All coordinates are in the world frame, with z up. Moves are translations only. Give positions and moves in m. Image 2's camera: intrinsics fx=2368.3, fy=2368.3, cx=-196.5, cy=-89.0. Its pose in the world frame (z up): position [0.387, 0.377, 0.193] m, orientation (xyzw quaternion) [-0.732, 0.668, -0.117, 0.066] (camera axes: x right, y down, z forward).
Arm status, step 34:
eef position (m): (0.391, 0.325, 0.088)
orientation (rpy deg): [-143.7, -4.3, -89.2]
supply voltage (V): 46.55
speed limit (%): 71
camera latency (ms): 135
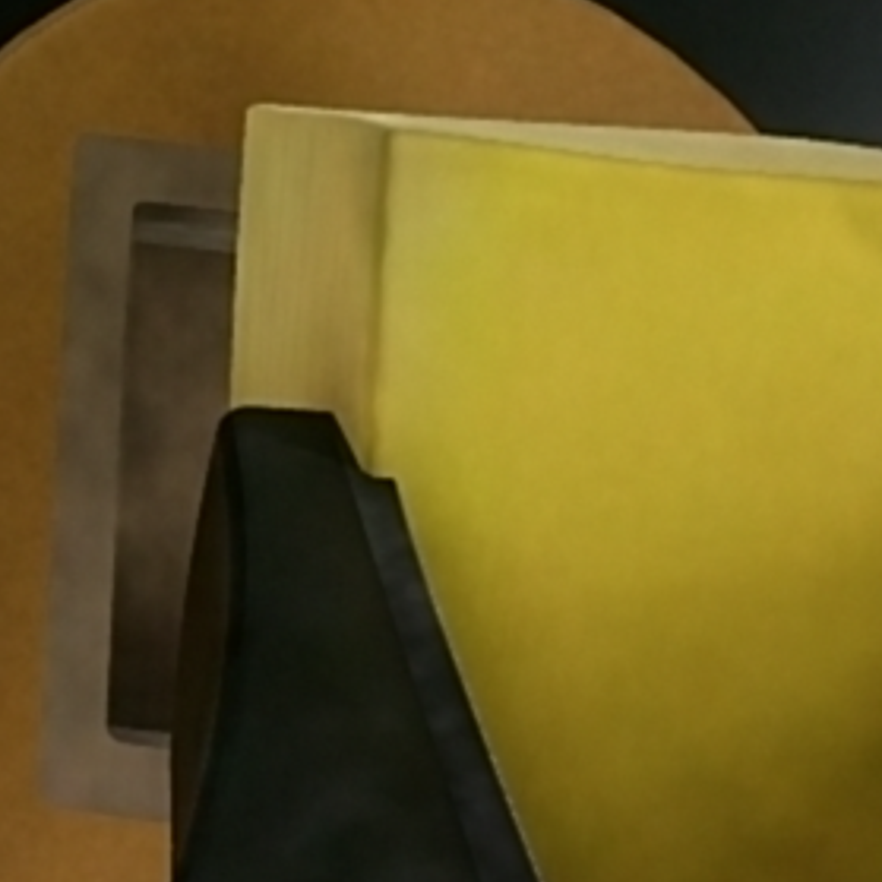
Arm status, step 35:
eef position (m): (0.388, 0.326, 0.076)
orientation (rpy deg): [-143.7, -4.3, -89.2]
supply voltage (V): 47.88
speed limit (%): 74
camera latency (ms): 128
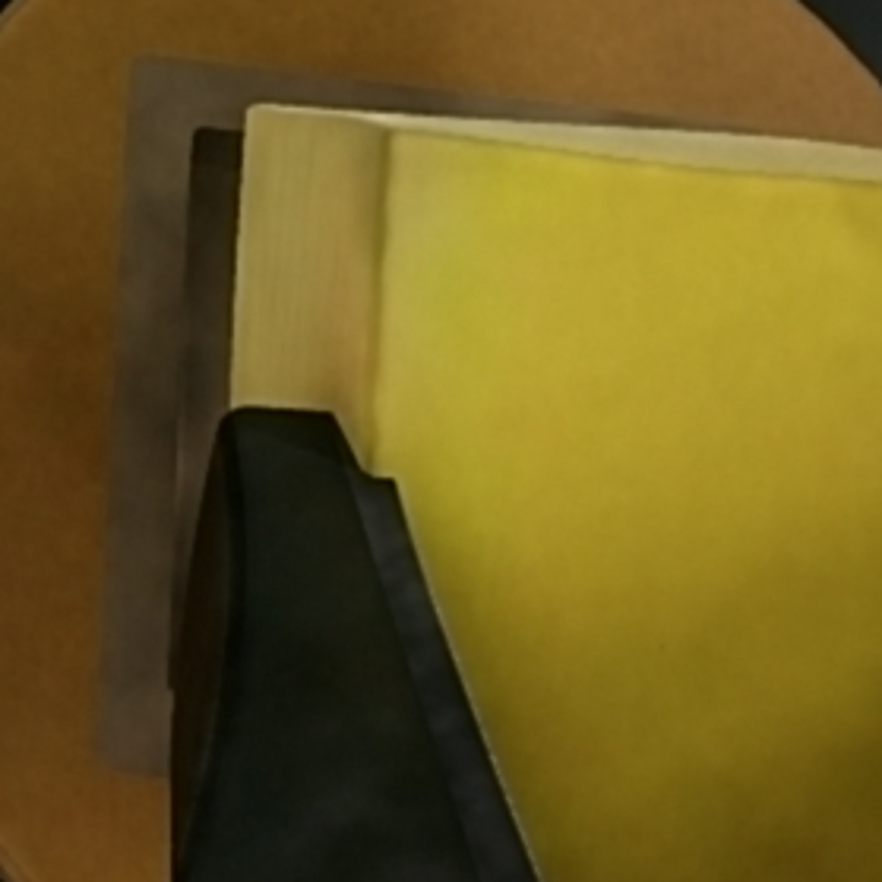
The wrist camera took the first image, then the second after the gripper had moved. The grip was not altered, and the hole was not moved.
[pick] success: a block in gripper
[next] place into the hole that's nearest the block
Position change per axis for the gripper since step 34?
(-0.003, 0.001, -0.012)
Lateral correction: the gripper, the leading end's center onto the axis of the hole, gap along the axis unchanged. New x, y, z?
(0.388, 0.324, 0.076)
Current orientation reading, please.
[-143.7, -4.3, -89.2]
